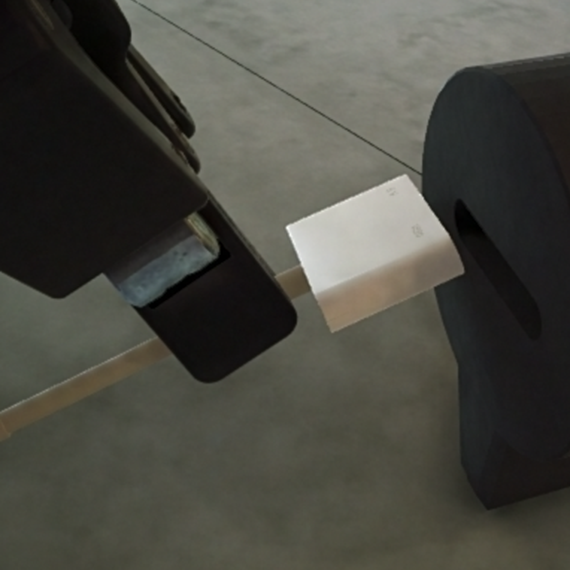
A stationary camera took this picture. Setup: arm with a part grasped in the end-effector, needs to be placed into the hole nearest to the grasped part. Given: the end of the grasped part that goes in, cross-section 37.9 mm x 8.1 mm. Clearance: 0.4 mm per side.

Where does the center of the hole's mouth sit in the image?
[494, 267]
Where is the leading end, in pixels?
[433, 220]
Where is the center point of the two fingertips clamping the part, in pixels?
[243, 339]
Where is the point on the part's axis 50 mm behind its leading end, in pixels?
[187, 329]
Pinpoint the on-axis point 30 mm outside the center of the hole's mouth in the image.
[340, 299]
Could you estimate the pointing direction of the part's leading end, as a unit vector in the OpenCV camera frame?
[0.91, -0.41, 0.11]
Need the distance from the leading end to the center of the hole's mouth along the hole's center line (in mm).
6.4 mm
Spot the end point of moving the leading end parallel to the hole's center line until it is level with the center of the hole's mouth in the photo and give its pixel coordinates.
[464, 214]
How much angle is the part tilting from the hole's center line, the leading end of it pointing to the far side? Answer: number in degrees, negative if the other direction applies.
-15
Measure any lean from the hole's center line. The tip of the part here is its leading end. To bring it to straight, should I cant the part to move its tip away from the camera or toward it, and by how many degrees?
Tip away from the camera, 15°
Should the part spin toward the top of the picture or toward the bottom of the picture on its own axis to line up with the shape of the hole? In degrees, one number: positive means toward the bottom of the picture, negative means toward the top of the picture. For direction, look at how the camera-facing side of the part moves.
14
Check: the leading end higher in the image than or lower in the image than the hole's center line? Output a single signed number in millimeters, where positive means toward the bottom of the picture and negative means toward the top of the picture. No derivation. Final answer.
-10.8
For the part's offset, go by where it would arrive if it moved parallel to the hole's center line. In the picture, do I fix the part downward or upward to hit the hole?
Fix it downward in the picture.
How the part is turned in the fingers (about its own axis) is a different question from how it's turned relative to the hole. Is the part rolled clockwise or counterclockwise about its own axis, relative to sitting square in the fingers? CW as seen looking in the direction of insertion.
Counterclockwise
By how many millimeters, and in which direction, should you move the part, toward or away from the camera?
9.7 mm toward the camera
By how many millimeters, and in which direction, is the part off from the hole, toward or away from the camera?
9.7 mm away from the camera
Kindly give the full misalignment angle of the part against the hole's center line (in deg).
19 degrees
